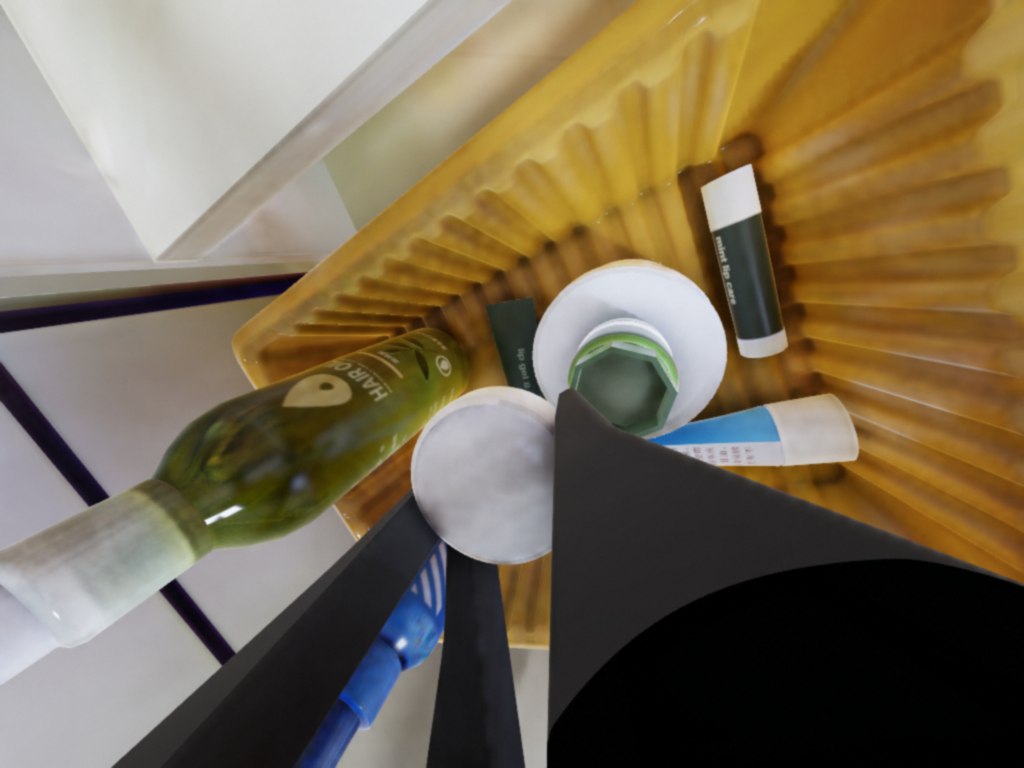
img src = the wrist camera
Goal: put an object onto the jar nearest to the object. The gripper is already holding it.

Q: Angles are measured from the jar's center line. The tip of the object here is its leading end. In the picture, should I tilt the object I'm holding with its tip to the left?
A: No

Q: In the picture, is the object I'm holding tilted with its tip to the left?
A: Yes

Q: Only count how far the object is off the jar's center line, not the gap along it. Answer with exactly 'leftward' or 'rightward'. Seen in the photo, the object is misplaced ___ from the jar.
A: leftward

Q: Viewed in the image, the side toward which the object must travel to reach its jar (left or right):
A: Right

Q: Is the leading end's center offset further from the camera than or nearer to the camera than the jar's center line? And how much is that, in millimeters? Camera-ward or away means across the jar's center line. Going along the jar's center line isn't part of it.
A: further, 10.4 mm

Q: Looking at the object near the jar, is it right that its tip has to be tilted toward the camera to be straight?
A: Yes

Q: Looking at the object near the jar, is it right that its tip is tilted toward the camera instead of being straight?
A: No

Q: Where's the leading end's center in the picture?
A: (503, 463)

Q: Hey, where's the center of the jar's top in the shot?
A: (619, 397)

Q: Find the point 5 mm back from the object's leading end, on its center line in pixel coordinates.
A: (497, 473)

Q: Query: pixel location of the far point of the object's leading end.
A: (480, 529)

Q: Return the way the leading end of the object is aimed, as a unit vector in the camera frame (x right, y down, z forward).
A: [0.22, -0.15, 0.97]

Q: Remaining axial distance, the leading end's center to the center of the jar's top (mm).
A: 28.6 mm

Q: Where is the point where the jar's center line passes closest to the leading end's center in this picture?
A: (609, 462)

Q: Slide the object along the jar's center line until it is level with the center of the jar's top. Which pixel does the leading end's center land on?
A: (541, 404)
